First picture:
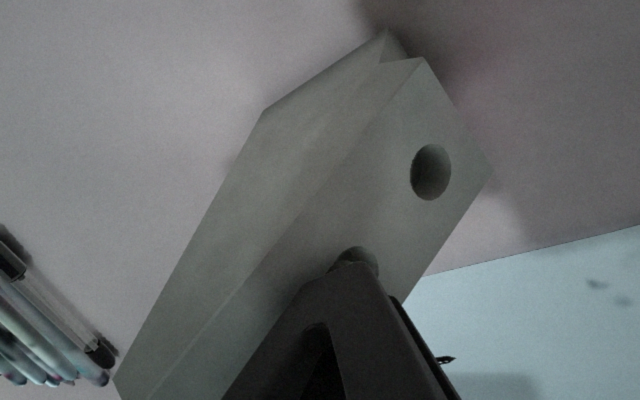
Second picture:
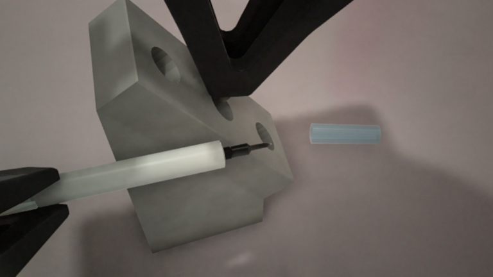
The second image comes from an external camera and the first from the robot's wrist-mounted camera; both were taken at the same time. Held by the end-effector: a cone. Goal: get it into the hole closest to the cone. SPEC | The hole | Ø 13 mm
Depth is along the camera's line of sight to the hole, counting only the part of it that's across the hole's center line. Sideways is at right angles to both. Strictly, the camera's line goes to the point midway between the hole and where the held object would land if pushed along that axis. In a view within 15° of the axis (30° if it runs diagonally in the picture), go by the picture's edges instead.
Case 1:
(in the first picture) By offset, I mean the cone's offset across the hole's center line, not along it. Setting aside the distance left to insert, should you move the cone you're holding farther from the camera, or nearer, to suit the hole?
Farther

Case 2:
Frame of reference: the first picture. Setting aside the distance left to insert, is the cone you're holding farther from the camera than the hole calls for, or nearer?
Nearer

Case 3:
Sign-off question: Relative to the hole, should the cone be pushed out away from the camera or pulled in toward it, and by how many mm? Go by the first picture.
Out away from the camera, 4.1 mm

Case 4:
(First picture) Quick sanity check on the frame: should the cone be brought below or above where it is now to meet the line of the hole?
Above

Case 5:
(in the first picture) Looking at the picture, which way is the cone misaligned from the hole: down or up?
Down

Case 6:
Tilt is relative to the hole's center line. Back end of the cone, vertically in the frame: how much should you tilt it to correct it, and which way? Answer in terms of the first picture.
10°, up

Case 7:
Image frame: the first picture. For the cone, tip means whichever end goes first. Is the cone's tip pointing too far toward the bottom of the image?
No
